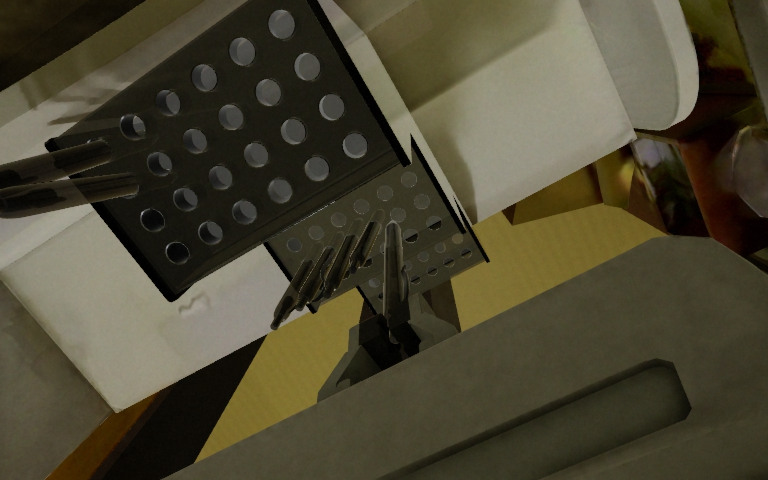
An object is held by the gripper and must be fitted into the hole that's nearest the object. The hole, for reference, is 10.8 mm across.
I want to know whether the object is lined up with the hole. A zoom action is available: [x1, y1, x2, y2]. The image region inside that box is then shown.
[350, 160, 450, 260]
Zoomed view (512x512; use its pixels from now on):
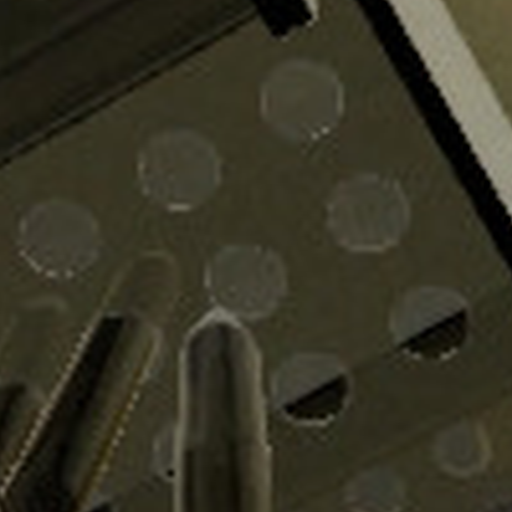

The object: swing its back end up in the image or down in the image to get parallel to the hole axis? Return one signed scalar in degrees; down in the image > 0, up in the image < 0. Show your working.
Leading end at [218, 320]
50 mm back along its center line: [222, 463]
If it were straight, that would be at [203, 441]
The difference has a component of 22.1 px down in the image
At about 8.37 px/mm, that's 22.1 / 8.37 = 2.6 mm
Its back end leans asin(2.6 / 50) = 3° that way, so its leading end points up in the image
=> -3

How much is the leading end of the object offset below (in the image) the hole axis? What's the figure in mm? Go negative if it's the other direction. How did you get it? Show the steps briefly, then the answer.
Leading end at [218, 320], hole at [245, 283]
Gap along the axis ≈ 34.4 mm
Pushed straight in, it lands at [226, 255]
Its miss has a component of 27.3 px up in the image
Scale that way ≈ 6.63 px/mm
Offset = 27.3 / 6.63 = 4.1 mm
=> -4.1

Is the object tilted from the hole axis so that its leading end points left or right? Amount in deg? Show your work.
Leading end at [218, 320]
50 mm back along its center line: [222, 463]
If it were straight, that would be at [203, 441]
The difference has a component of 18.6 px right
At about 8.85 px/mm, that's 18.6 / 8.85 = 2.1 mm
Its back end leans asin(2.1 / 50) = 2° that way, so its leading end points left
=> Left, 2°
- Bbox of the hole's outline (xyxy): [208, 247, 282, 319]
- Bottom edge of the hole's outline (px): [245, 319]
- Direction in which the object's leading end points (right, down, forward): [0.01, -0.36, 0.93]
